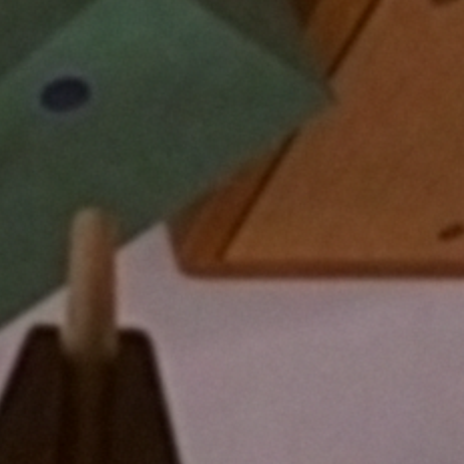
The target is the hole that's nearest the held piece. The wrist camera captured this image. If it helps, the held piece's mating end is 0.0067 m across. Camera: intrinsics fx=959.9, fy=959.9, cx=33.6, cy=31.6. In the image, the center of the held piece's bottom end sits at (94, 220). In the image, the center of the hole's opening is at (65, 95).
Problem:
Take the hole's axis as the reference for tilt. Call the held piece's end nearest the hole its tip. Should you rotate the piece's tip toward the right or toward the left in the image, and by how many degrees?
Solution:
Toward the left, 12.4°
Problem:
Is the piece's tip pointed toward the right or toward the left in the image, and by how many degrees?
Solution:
Toward the right, 12.4°
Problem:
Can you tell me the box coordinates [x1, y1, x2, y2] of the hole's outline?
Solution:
[38, 76, 91, 113]
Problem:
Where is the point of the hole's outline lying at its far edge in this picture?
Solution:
(69, 112)
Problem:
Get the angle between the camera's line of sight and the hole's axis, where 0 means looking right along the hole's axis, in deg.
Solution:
48.7°
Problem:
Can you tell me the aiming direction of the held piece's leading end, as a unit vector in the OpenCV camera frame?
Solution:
[0.08, -0.71, 0.70]
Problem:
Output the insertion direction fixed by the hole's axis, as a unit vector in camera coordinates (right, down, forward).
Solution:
[-0.14, -0.69, 0.71]
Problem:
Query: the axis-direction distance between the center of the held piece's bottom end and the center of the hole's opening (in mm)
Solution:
20.9 mm
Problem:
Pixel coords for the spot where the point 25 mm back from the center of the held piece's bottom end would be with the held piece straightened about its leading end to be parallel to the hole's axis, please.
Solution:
(138, 418)
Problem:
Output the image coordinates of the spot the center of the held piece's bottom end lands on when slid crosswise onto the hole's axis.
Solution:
(92, 219)
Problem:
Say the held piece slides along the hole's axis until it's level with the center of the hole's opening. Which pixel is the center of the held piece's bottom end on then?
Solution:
(67, 95)
